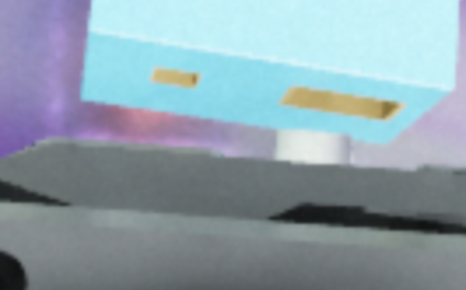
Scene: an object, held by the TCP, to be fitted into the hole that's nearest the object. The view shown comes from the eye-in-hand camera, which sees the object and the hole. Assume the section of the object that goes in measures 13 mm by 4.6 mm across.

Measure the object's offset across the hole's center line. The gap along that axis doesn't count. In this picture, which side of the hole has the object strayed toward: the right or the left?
It has strayed toward the left.
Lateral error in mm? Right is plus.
-4 mm
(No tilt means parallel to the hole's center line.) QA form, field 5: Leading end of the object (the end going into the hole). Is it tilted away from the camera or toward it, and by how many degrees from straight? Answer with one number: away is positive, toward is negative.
5°
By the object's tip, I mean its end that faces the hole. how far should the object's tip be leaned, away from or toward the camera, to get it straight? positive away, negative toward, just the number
-5°
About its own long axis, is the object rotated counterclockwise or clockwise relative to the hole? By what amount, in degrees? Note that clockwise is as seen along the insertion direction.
counterclockwise, 12 degrees
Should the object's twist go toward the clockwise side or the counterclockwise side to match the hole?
clockwise
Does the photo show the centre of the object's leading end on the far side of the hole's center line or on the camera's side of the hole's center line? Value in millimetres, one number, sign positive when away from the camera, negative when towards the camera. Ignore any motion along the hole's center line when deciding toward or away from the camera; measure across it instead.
-2
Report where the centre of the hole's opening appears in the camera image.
(342, 104)
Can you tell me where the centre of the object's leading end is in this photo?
(314, 136)
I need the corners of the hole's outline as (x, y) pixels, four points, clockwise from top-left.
(297, 87), (402, 103), (383, 119), (283, 104)
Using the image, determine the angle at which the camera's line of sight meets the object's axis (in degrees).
68 degrees
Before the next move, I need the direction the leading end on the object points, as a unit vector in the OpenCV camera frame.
[0.07, -0.96, 0.27]
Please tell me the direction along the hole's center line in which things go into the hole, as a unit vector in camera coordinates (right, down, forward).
[0.08, -0.98, 0.18]
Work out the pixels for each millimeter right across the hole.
5.8
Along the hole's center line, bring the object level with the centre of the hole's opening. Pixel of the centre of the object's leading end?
(318, 97)
